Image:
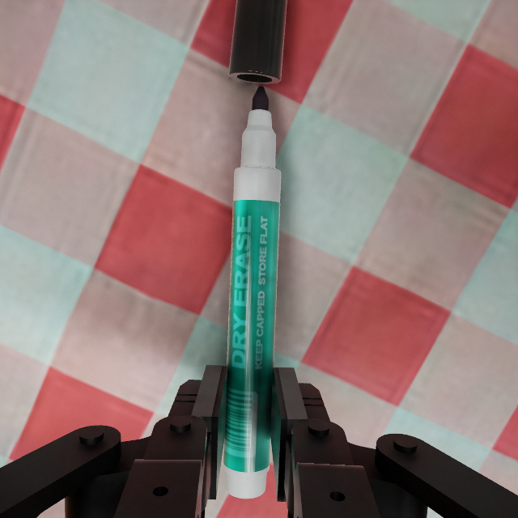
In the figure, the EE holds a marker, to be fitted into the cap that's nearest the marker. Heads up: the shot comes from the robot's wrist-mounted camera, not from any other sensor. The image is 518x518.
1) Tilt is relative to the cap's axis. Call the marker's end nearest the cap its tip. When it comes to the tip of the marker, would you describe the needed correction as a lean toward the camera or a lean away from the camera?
Toward
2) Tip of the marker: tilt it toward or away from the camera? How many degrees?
Toward, 9°
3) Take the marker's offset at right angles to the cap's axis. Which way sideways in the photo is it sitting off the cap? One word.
right
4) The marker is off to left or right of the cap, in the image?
Right
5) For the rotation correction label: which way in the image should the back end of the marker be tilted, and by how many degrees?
Left, 3°
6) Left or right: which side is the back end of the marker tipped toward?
Right
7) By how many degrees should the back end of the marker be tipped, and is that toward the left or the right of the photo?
3°, toward the left.
